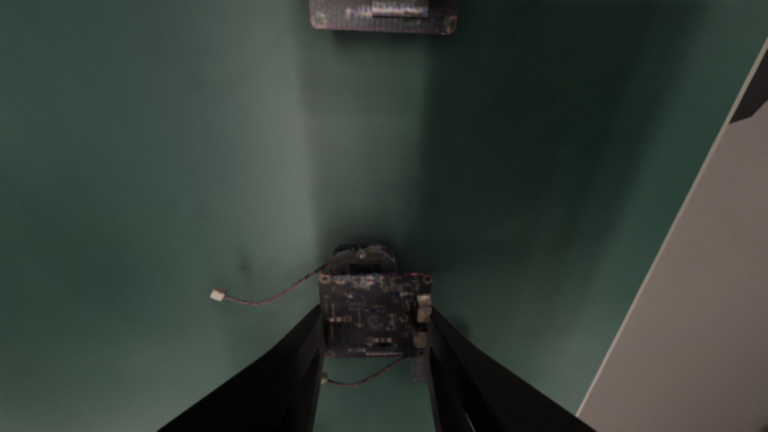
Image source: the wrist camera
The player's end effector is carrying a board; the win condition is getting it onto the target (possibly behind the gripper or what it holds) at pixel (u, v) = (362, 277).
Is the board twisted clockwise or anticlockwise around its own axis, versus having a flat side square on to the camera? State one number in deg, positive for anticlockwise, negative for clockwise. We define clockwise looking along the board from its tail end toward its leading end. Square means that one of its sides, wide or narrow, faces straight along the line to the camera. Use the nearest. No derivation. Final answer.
-1
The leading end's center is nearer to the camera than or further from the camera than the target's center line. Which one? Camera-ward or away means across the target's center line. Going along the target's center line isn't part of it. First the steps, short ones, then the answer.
Leading end at (374, 315), target at (362, 277)
Gap along the axis ≈ 11.2 mm
Pushed straight on, it lands at (374, 294)
Its miss has a component of 16.7 px further from the camera
Scale that way ≈ 2.04 px/mm
Offset = 16.7 / 2.04 = 8.2 mm
So: Further
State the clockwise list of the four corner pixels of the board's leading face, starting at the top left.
(319, 271), (431, 272), (422, 353), (324, 353)
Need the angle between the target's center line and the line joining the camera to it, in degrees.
37
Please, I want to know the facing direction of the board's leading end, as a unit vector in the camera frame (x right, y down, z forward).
[-0.04, -0.39, 0.92]
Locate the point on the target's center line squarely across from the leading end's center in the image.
(360, 297)
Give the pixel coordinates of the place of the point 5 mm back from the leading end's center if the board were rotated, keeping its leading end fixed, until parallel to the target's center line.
(374, 326)
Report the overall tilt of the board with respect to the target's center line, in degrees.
1
